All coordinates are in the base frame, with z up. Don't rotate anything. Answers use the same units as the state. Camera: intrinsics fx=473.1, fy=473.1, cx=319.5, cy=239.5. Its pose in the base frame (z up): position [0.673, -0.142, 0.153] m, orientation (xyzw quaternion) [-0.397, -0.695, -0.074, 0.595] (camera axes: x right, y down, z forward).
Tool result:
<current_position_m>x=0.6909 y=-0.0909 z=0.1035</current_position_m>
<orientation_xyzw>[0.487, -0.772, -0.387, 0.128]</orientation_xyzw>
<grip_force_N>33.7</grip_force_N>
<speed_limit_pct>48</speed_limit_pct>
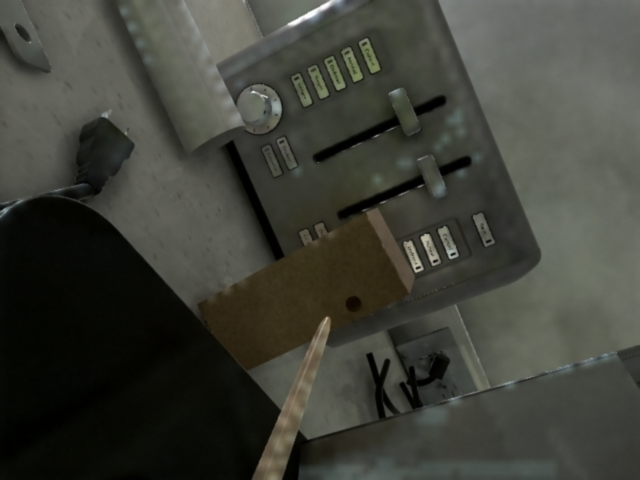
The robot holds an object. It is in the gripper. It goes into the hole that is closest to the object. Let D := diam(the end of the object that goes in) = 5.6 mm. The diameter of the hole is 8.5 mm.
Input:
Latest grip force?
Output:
33.7 N
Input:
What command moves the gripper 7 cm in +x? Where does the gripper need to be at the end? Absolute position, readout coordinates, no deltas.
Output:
x=0.7609 y=-0.0909 z=0.1035
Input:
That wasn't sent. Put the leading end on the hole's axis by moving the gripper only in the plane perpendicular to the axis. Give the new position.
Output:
x=0.6927 y=-0.0883 z=0.1093
